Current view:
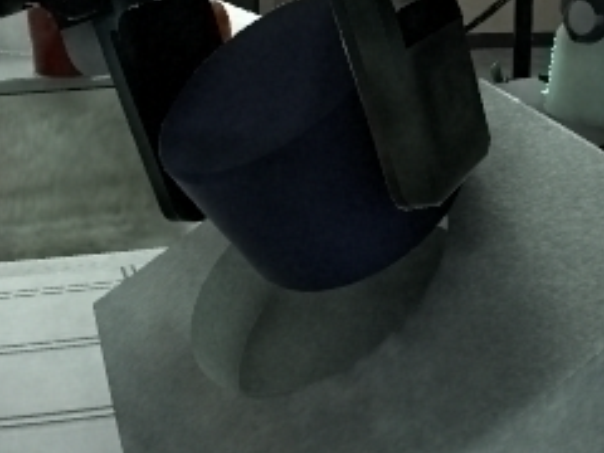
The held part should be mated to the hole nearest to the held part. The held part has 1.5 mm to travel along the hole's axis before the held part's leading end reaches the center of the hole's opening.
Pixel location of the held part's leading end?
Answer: [355, 191]
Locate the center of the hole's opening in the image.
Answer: [311, 270]
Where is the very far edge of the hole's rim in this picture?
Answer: [271, 205]
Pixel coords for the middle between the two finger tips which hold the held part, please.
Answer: [324, 200]
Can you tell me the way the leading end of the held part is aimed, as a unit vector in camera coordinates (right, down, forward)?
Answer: [0.56, 0.68, 0.47]
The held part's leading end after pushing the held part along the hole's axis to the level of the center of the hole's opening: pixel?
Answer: [359, 197]
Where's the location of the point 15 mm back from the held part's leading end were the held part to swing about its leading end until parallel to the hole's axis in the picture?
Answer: [310, 127]
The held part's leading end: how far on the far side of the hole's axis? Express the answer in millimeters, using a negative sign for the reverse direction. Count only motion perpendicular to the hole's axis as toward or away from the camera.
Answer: 8.5
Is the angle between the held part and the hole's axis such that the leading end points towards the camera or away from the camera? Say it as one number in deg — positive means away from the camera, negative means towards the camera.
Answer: 3
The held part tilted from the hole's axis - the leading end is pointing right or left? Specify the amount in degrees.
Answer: 1° right
